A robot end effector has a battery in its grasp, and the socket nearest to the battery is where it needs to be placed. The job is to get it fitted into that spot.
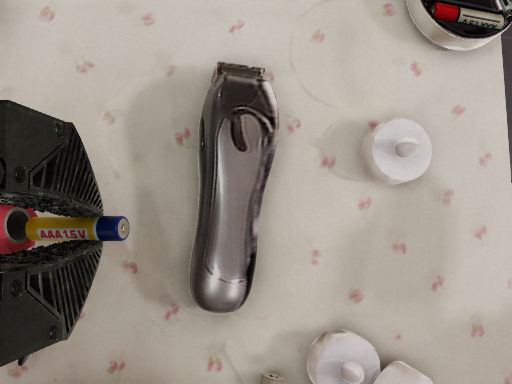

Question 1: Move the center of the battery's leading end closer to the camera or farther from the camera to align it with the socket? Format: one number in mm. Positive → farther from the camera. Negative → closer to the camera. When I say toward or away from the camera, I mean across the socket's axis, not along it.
-3.7
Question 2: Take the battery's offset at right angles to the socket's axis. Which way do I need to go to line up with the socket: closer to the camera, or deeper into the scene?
Closer to the camera.
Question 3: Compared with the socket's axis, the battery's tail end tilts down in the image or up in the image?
Down
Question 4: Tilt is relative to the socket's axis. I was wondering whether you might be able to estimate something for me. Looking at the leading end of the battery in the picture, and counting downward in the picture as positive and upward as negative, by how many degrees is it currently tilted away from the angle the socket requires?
-3°
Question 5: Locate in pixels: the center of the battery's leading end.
(32, 228)
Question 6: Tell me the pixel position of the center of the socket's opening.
(18, 225)
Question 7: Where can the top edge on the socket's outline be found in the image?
(17, 210)
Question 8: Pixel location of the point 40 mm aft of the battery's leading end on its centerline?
(115, 228)
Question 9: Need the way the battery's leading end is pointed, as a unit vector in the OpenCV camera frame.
[-0.96, 0.03, 0.29]
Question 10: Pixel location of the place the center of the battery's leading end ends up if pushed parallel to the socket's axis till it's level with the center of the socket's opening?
(25, 229)
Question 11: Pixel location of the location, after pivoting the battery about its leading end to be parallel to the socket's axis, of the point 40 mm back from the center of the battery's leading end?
(115, 222)
